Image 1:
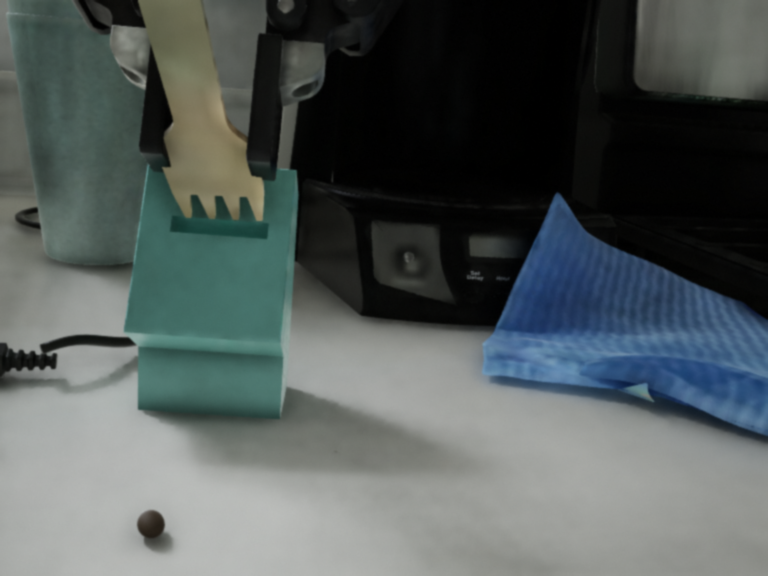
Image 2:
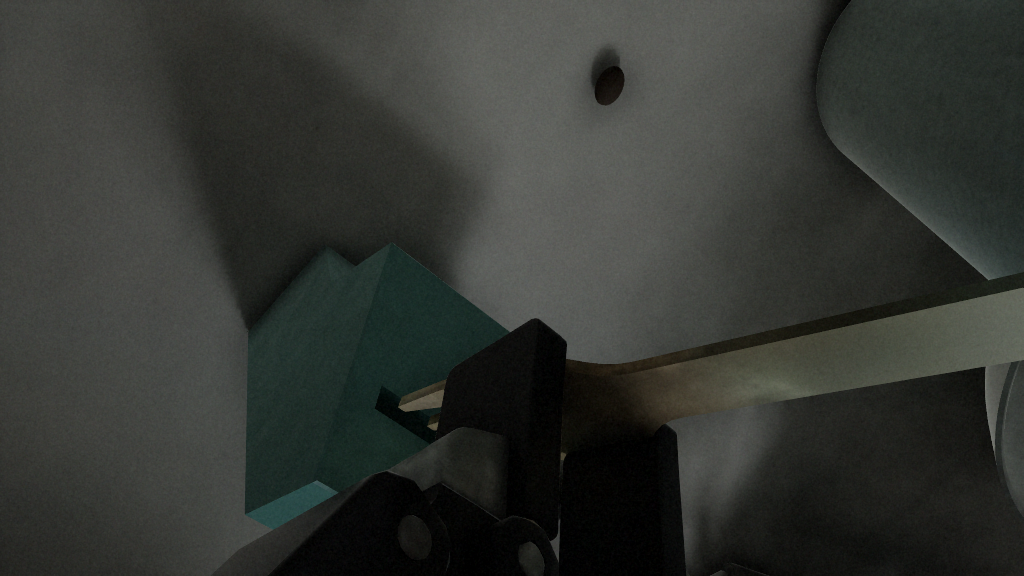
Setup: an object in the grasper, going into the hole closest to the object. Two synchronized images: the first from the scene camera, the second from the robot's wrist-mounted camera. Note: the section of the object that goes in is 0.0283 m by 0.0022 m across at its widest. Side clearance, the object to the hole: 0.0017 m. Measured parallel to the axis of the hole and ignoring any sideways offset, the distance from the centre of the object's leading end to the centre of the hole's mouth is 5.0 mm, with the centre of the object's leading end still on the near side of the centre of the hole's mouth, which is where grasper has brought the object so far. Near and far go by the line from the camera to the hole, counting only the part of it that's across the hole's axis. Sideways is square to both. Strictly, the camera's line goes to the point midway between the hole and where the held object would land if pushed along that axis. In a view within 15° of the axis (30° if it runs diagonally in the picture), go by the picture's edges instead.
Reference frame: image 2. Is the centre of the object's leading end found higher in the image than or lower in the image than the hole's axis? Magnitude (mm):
0.0 mm
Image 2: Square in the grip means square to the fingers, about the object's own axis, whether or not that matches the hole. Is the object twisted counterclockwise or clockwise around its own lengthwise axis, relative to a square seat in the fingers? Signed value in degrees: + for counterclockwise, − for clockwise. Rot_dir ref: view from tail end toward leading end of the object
1
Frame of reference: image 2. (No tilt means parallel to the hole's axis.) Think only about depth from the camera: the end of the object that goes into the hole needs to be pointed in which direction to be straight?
Toward the camera
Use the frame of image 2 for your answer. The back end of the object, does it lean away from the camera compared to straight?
No
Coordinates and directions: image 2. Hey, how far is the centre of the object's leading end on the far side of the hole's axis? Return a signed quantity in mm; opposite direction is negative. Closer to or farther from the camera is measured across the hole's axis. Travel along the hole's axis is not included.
-2.8
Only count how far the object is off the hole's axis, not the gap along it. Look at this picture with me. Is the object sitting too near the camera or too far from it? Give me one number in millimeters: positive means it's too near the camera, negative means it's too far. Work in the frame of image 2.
+2.8 mm
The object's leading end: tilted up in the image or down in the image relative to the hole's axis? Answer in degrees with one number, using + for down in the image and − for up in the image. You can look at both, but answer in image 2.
-9
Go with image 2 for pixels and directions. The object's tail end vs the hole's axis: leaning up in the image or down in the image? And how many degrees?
Down, 9 degrees
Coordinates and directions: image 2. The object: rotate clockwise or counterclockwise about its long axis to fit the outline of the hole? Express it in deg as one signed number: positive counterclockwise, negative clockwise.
-1
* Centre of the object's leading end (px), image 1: (224, 216)
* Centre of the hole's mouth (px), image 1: (219, 227)
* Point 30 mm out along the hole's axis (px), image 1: (207, 193)
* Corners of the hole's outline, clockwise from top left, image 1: (171, 215), (268, 223), (267, 239), (169, 231)
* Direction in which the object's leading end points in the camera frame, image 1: [-0.04, 0.44, 0.90]
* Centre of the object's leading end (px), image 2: (445, 432)
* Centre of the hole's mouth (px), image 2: (438, 436)
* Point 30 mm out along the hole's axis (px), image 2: (546, 386)
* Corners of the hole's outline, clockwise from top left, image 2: (381, 385), (496, 461), (491, 483), (374, 408)
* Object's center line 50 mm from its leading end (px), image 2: (646, 392)
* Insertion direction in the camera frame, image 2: [-0.70, 0.40, 0.59]
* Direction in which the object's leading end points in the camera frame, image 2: [-0.69, 0.23, 0.69]
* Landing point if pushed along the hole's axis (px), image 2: (429, 440)
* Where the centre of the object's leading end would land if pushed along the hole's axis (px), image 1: (226, 221)
